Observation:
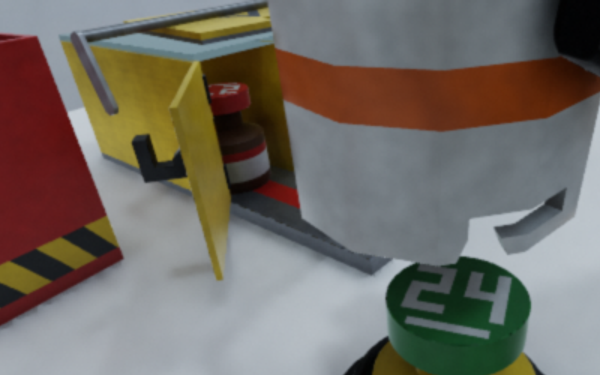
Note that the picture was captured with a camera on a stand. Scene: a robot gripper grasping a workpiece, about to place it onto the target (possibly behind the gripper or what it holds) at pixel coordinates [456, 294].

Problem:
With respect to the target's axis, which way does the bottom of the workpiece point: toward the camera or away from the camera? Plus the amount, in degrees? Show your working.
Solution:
If it were straight, the workpiece would be seen about 65° from end-on
It's seen about 61° from end-on
Its top leans 65 - 61 = 4° toward the camera, so its bottom points away from the camera
Answer: Away, 4°

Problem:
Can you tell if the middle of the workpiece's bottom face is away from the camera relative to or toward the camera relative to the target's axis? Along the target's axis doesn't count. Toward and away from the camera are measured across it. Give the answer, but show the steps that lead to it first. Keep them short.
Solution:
Bottom at [432, 181], target at [456, 294]
Gap along the axis ≈ 22.5 mm
Pushed straight on, it lands at [431, 261]
Its miss has a component of 32.8 px away from the camera
Scale that way ≈ 2.43 px/mm
Offset = 32.8 / 2.43 = 13.5 mm
Answer: Away
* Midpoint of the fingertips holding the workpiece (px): [421, 23]
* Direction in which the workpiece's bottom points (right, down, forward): [0.06, 0.81, 0.58]
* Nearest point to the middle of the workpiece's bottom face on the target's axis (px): [460, 209]
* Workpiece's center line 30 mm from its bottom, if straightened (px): [433, 44]
